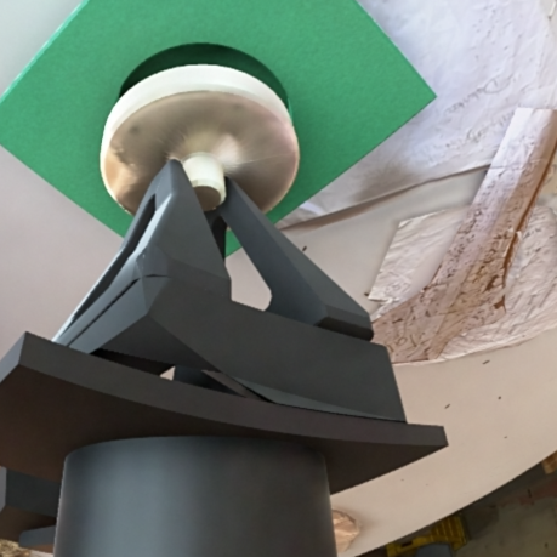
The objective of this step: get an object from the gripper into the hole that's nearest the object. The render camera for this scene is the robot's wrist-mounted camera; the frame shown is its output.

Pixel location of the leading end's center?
(199, 145)

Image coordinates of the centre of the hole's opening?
(202, 127)

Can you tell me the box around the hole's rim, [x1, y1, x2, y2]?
[113, 42, 292, 198]

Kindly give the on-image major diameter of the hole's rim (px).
180 px

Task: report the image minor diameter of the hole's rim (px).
154 px

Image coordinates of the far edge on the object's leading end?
(194, 211)

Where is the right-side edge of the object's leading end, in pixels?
(291, 146)

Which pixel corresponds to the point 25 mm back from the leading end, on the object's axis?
(202, 193)

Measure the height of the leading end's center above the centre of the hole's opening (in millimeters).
14.6 mm

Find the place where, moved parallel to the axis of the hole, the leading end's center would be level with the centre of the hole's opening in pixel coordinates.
(200, 125)

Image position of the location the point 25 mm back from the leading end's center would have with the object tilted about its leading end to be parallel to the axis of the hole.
(196, 187)

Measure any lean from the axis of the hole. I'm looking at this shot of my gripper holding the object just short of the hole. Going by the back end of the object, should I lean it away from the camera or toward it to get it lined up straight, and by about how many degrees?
Toward the camera, 6°

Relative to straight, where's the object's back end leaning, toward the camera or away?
It's leaning away from the camera.

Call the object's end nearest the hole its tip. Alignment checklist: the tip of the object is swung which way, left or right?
left

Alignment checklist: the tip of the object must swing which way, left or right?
right
